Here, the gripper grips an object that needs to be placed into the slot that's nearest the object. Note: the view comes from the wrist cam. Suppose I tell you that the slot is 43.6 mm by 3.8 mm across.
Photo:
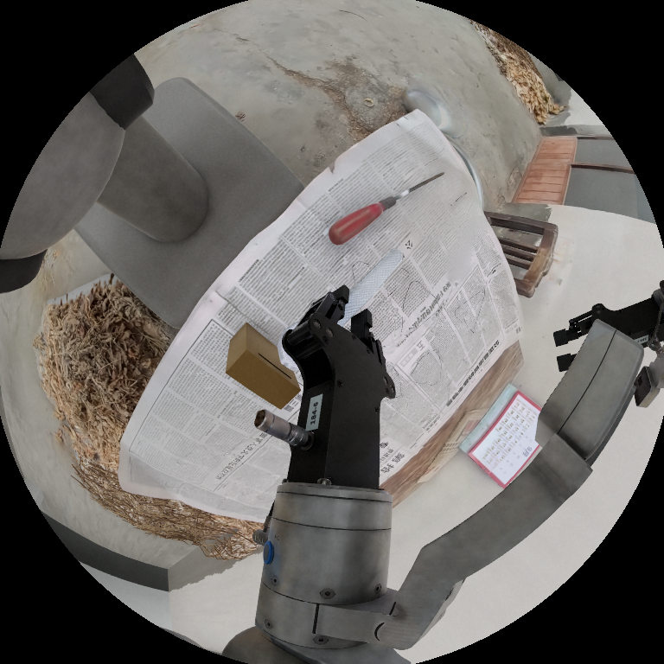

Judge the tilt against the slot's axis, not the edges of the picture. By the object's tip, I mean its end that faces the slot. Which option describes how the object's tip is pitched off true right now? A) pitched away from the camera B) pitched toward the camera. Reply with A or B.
A
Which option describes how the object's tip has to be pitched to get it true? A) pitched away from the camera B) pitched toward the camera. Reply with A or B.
B
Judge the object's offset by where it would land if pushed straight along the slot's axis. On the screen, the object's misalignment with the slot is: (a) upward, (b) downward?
(b) downward
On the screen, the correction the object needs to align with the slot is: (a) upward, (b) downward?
(a) upward
